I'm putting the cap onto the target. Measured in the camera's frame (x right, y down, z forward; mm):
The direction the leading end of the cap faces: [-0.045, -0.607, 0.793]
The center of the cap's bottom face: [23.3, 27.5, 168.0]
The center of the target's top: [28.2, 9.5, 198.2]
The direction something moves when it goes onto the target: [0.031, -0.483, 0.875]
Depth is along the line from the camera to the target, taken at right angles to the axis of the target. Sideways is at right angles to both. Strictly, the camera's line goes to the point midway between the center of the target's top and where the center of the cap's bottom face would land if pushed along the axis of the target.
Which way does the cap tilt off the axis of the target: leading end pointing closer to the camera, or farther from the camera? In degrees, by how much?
closer, 9 degrees
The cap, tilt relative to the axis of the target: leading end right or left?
left
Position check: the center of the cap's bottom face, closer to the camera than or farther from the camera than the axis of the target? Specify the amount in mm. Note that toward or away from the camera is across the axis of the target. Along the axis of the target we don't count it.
farther, 0.4 mm
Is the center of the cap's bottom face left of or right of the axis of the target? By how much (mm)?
left, 4.0 mm
